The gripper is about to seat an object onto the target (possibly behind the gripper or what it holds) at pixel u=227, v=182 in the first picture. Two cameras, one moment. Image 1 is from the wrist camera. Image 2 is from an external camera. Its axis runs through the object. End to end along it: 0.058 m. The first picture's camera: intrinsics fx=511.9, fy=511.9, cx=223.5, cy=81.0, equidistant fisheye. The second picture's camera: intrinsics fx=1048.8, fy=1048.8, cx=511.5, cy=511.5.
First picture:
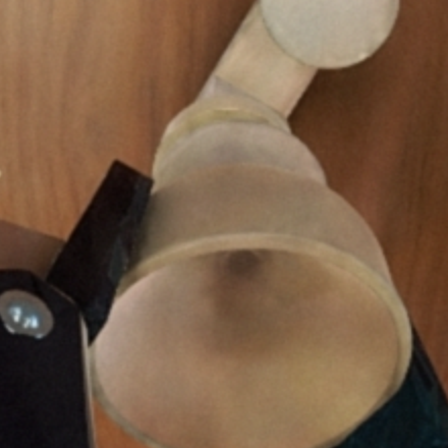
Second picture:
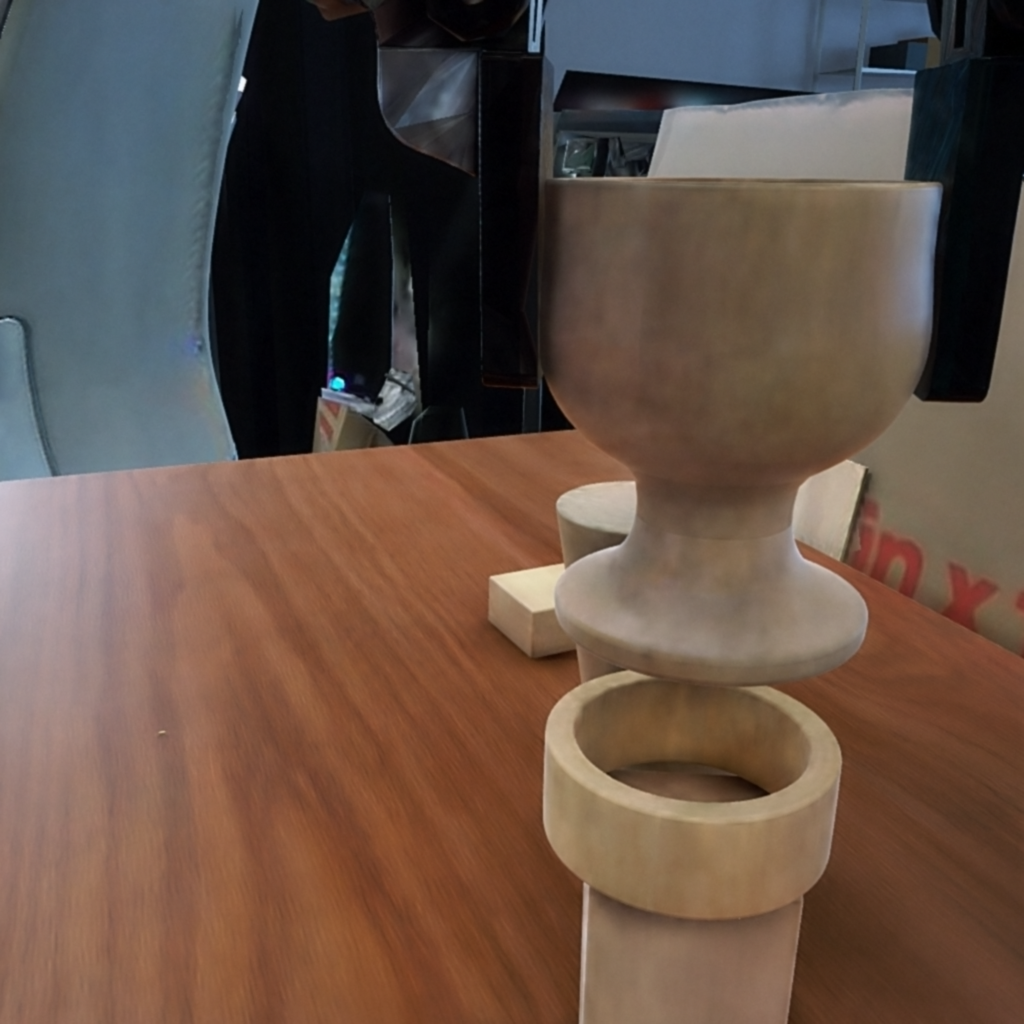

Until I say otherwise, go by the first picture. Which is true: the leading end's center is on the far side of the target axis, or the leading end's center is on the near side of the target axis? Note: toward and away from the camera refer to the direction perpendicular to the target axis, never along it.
Near side
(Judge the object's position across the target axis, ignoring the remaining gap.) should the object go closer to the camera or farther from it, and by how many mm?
farther from the camera, 2.0 mm
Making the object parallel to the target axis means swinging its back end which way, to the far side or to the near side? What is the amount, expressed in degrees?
Far side, 0.6 degrees
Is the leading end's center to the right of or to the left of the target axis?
Right
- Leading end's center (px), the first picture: (238, 201)
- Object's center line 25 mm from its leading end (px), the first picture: (241, 257)
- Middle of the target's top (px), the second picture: (690, 733)
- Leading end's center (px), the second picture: (705, 619)
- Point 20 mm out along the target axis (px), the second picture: (700, 601)
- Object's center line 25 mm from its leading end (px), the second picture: (718, 442)
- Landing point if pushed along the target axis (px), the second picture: (697, 722)
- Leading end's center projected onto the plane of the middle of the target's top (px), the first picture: (237, 175)
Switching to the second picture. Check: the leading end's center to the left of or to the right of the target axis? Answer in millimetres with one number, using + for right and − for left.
0.8
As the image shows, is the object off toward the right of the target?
Yes
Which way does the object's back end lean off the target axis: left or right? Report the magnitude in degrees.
Left, 0.5 degrees
